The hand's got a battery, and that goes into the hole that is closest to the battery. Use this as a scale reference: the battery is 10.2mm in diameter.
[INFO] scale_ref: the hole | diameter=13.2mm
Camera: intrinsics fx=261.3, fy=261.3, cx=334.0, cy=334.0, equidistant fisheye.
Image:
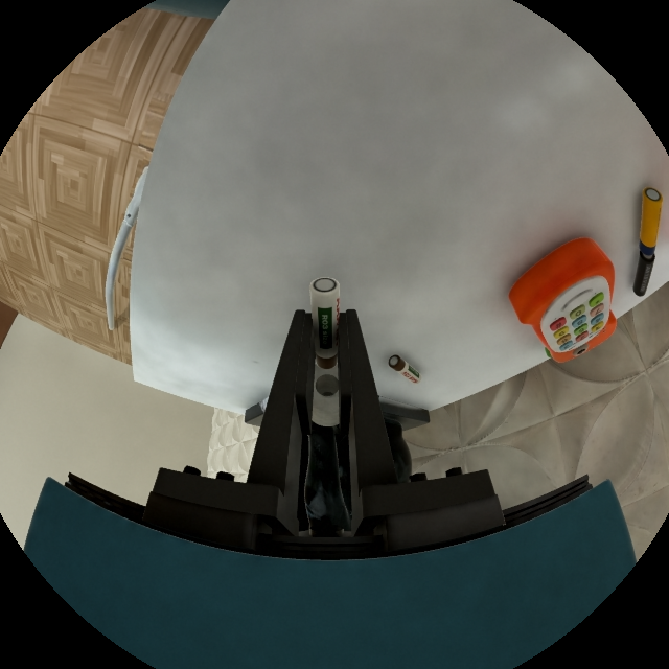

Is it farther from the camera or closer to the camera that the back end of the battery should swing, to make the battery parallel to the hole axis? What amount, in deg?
7° closer
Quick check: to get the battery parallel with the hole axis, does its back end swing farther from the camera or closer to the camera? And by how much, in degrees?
7° closer
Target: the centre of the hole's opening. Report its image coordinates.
(327,385)
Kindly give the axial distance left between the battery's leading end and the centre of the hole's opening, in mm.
26.4
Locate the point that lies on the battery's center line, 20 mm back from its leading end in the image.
(325,333)
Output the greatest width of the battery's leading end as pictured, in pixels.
21
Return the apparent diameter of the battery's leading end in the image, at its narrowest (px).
17
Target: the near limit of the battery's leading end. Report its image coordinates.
(327,370)
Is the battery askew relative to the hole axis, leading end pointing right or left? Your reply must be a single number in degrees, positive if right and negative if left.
0
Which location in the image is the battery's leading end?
(326,362)
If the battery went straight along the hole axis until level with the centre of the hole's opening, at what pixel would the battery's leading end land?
(327,385)
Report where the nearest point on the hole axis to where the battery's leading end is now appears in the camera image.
(326,362)
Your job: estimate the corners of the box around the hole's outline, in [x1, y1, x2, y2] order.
[315, 374, 339, 396]
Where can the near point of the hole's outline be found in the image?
(327,396)
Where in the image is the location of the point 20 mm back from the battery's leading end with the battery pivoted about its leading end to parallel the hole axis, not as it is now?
(326,338)
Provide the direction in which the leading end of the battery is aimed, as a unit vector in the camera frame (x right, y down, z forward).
[0.00, 0.67, 0.74]
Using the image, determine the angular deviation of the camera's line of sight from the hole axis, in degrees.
23
